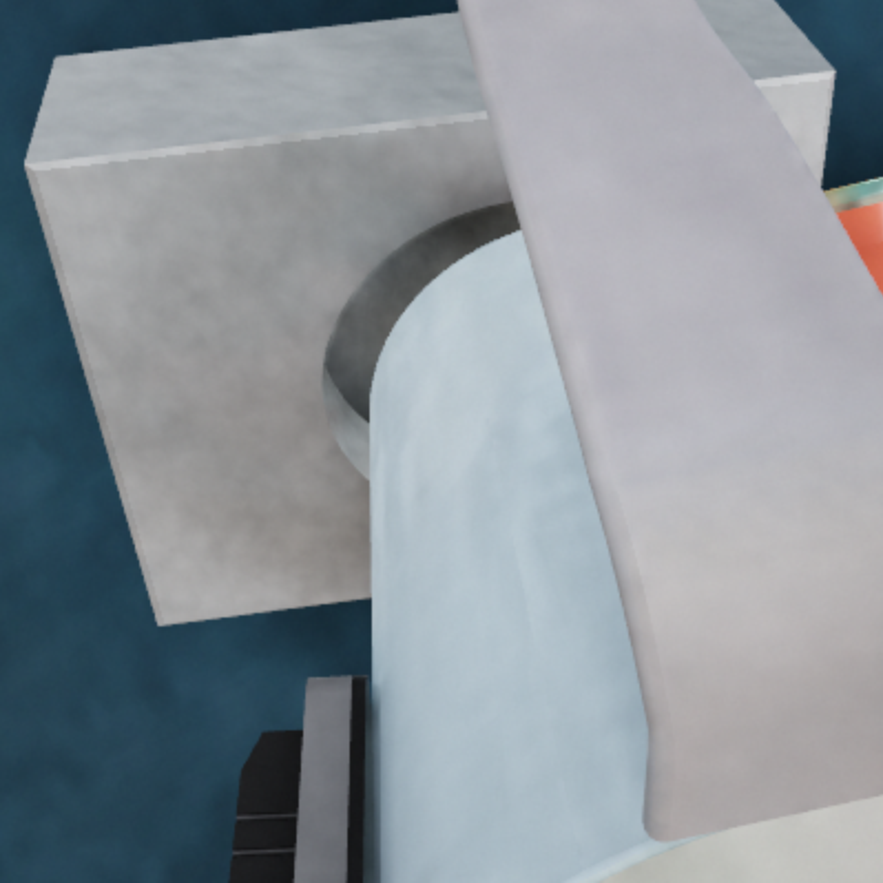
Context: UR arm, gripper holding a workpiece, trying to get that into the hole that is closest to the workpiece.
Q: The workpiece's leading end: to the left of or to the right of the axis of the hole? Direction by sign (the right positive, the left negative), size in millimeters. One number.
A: 6.3
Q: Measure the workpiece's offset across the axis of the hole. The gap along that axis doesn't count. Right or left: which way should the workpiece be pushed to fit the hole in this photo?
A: It should be pushed to the left.
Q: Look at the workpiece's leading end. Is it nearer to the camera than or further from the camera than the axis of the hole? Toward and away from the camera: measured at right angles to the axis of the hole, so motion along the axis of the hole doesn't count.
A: nearer
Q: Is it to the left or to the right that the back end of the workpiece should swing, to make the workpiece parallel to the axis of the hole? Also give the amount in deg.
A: 1° left
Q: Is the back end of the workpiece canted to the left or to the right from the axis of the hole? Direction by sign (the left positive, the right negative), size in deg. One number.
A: -1
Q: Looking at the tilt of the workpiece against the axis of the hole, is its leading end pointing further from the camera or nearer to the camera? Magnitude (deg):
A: 1° further
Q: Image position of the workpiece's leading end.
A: (568, 387)
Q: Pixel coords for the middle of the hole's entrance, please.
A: (523, 375)
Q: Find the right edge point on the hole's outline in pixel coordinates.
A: (719, 317)
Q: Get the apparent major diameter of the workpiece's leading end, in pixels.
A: 398
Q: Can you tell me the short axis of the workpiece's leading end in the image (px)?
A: 310
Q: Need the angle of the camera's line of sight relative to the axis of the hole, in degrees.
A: 39
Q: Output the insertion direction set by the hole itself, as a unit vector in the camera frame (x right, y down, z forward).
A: [-0.11, -0.59, 0.80]
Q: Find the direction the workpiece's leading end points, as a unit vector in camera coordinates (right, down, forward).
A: [-0.13, -0.57, 0.81]
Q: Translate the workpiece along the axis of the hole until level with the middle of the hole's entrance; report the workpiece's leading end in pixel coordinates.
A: (556, 350)
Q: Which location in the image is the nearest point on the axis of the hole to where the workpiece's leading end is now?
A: (534, 413)
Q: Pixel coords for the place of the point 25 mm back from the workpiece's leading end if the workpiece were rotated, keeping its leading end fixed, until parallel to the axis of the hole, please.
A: (603, 495)
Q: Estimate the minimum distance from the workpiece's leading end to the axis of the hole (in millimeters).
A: 7.0
